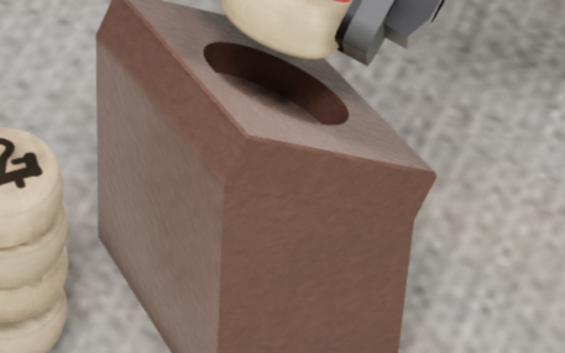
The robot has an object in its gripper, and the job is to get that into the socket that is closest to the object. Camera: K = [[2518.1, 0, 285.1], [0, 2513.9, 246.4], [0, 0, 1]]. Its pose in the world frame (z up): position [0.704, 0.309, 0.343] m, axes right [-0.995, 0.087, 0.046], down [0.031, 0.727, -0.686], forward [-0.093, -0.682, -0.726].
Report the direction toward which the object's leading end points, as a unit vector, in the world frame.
[0.38, 0.26, -0.89]
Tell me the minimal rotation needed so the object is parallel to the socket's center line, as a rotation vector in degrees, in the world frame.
[4, -3, 1]
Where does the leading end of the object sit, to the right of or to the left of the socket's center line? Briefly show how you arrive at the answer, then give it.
Leading end at (276, 28), socket at (276, 83)
Gap along the axis ≈ 9.9 mm
Pushed straight in, it lands at (254, 73)
Its miss has a component of 23.9 px to the left
Scale that way ≈ 5.28 px/mm
Offset = 23.9 / 5.28 = 4.5 mm
=> left
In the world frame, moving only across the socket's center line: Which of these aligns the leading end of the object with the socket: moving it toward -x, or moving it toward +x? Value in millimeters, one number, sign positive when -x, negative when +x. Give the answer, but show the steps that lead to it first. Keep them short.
Move to the right ≈ 4.5 mm, along [-0.88, 0.37, -0.29]
Move further from the camera ≈ 0.6 mm, along [-0.22, -0.87, -0.44]
x: 4.5 × -0.88 + 0.6 × -0.22 = -4.1 mm
=> 4.1
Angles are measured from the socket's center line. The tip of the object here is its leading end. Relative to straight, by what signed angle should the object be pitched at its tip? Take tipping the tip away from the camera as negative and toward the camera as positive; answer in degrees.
+5°
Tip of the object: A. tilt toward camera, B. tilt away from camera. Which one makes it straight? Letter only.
A
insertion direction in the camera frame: [-0.42, 0.83, 0.36]
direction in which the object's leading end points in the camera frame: [-0.39, 0.81, 0.44]
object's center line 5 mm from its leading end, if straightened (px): (287, 5)
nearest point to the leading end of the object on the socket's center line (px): (298, 38)
